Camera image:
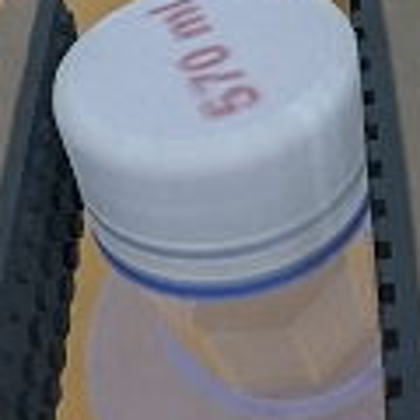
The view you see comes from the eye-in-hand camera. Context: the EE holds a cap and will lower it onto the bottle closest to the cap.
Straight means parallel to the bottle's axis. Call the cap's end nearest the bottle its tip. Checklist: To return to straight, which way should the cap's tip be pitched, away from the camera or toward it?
The tip should be pitched 12.0° away from the camera.
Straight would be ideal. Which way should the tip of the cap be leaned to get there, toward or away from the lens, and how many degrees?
Away from the lens, 12.0°
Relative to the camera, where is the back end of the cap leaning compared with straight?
Away from the camera
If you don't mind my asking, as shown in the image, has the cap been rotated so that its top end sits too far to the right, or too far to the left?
Its top end sits 10.0° too far to the right.
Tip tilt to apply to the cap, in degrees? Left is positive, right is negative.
-10.0°
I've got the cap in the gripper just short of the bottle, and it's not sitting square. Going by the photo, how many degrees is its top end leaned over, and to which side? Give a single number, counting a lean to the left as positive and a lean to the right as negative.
-10.0°
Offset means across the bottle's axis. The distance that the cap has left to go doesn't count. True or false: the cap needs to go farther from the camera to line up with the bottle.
False
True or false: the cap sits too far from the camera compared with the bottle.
True
